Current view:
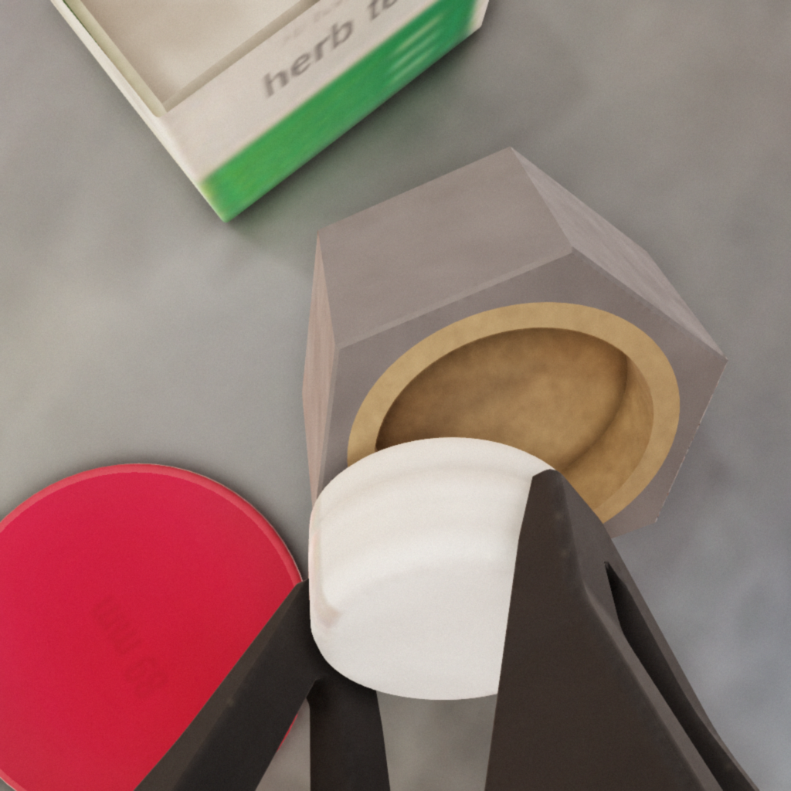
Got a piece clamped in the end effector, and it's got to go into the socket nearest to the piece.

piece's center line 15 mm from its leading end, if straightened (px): (462, 599)
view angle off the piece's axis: 53°
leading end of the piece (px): (443, 523)
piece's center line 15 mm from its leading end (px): (449, 606)
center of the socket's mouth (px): (515, 446)
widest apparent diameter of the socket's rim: 287 px
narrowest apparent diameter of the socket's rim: 205 px
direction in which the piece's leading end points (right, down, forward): [-0.02, -0.70, 0.72]

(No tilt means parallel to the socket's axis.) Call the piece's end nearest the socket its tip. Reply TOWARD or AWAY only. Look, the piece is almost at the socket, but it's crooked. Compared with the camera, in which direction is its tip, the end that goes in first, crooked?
TOWARD

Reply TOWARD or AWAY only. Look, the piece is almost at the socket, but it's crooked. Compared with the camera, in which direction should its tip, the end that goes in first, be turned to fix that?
AWAY

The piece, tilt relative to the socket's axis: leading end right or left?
right
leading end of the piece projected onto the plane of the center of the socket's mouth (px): (434, 485)

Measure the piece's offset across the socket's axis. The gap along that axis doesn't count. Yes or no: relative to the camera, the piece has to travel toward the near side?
Yes
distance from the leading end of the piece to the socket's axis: 14.8 mm
